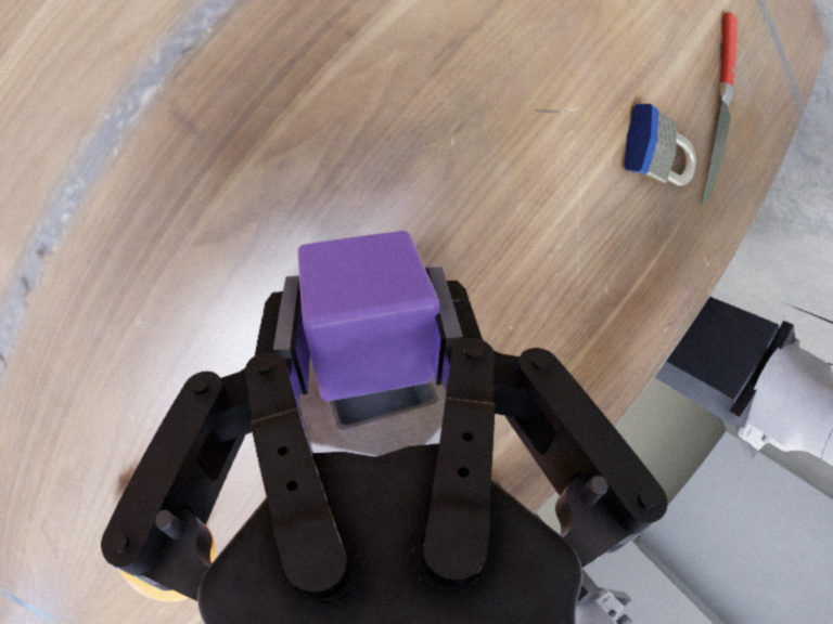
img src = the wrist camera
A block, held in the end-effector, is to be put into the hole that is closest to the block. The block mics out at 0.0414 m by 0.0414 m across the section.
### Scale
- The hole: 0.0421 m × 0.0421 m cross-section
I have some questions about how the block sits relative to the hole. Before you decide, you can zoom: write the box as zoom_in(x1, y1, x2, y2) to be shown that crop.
zoom_in(180, 120, 510, 450)
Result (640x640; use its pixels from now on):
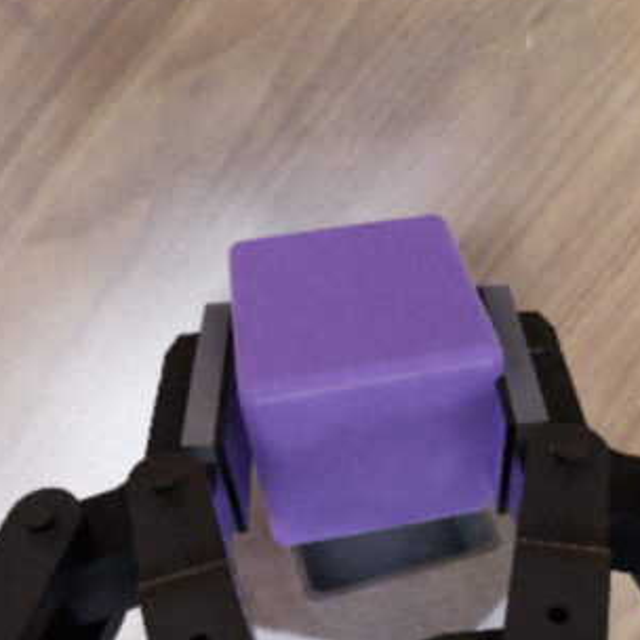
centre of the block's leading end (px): [366, 450]
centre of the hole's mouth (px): [377, 494]
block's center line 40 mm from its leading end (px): [353, 295]
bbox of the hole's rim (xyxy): [270, 407, 494, 595]
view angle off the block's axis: 40°
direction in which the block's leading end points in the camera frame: [-0.03, 0.71, 0.70]
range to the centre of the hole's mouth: 19.6 cm
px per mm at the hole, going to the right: 4.3
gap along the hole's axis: 29 mm
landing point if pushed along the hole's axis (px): [371, 525]

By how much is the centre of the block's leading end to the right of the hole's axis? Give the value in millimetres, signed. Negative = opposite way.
-2

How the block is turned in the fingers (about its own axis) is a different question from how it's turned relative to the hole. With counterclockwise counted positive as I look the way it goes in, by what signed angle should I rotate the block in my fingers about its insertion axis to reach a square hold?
-7°

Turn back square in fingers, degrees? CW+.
+7°

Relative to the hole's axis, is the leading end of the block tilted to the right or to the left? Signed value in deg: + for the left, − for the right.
-1

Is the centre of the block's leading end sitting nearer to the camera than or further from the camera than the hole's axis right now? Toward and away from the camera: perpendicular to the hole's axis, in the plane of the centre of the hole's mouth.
nearer

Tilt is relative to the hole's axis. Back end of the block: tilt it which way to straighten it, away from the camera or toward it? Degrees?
Toward the camera, 3°

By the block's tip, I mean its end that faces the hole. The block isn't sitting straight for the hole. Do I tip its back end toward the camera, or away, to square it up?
Toward

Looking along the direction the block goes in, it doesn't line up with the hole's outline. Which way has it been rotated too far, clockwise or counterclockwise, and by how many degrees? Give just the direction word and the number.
clockwise 6

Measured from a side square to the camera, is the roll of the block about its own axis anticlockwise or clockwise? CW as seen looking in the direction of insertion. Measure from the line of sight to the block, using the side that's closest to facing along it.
anticlockwise
